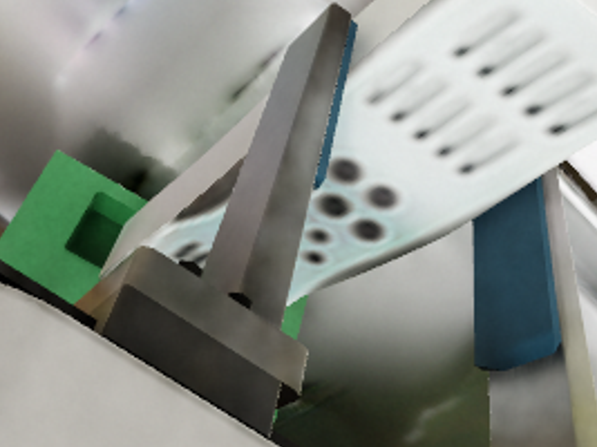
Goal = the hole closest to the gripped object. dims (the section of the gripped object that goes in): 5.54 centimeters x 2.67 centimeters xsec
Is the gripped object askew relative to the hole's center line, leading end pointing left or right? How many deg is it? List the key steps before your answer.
Leading end at (172, 288)
50 mm back along its center line: (250, 233)
If it were straight, that would be at (227, 243)
The difference has a component of 24.5 px right
At about 2.85 px/mm, that's 24.5 / 2.85 = 8.6 mm
Its tail end leans asin(8.6 / 50) = 10° that way, so its leading end points left
Answer: left, 10 degrees

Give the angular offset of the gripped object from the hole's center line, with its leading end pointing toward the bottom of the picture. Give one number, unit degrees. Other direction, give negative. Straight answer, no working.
6

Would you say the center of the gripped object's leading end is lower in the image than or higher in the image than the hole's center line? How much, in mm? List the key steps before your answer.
Leading end at (172, 288), hole at (143, 253)
Gap along the axis ≈ 6.1 mm
Pushed straight in, it lands at (166, 293)
Its miss has a component of 36.9 px toward the bottom of the picture
Scale that way ≈ 2.64 px/mm
Offset = 36.9 / 2.64 = 14.0 mm
Answer: lower, 14.0 mm

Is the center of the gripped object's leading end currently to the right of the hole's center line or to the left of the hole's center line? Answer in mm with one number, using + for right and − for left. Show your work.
Leading end at (172, 288), hole at (143, 253)
Gap along the axis ≈ 6.1 mm
Pushed straight in, it lands at (166, 293)
Its miss has a component of 24.8 px right
Scale that way ≈ 2.5 px/mm
Offset = 24.8 / 2.5 = 9.9 mm
Answer: 9.9
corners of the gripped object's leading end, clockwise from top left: (123, 221), (239, 297), (223, 358), (97, 279)
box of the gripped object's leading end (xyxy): [97, 221, 239, 358]
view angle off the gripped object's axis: 37 degrees
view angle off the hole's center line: 26 degrees
